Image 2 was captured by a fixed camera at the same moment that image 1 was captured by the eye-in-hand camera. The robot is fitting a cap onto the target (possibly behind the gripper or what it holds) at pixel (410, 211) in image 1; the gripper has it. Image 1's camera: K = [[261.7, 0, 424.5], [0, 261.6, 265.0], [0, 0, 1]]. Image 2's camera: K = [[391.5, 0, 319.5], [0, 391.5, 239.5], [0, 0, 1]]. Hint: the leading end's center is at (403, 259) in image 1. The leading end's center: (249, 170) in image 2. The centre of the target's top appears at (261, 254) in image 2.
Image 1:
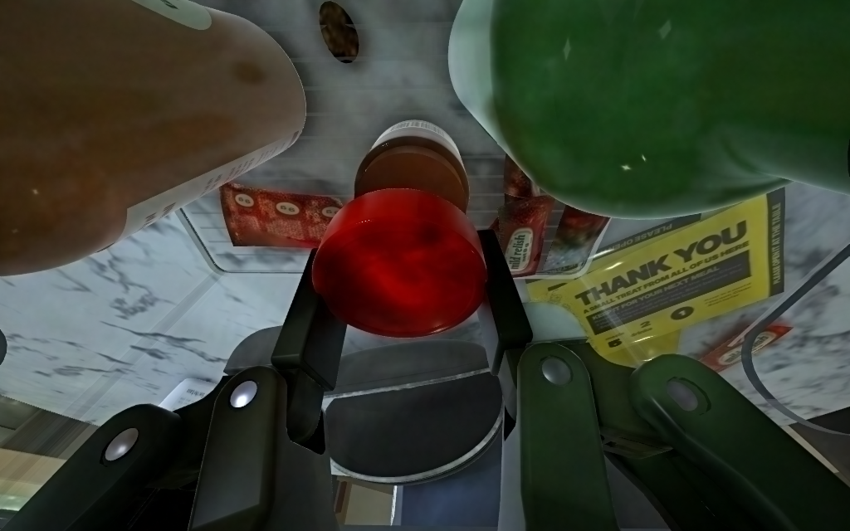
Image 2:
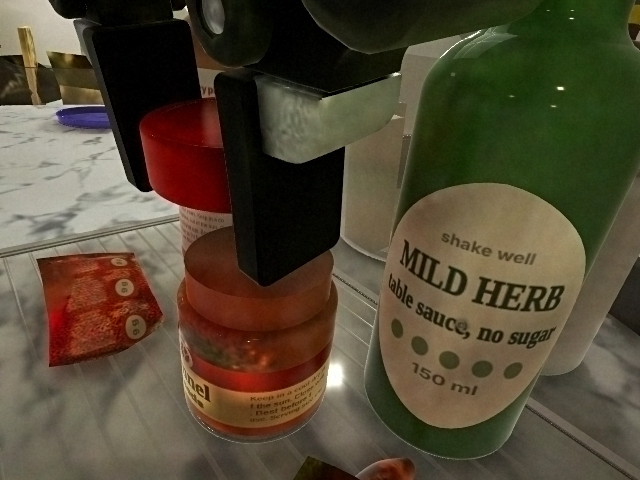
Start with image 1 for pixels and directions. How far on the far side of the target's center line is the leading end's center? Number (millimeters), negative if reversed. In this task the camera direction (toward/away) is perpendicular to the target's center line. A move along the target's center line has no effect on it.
+3.7

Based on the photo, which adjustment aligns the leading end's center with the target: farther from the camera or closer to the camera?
closer
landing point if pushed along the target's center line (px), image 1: (409, 220)

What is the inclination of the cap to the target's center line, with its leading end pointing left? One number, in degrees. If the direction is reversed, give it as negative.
+2
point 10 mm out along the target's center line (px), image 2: (262, 221)
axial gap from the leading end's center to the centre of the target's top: 24.0 mm
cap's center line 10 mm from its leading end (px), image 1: (401, 284)
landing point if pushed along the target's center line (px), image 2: (248, 257)
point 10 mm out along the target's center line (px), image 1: (408, 225)

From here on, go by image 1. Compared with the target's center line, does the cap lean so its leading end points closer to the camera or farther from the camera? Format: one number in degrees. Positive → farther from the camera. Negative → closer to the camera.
-5

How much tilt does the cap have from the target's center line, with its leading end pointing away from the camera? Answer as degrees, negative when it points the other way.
-5
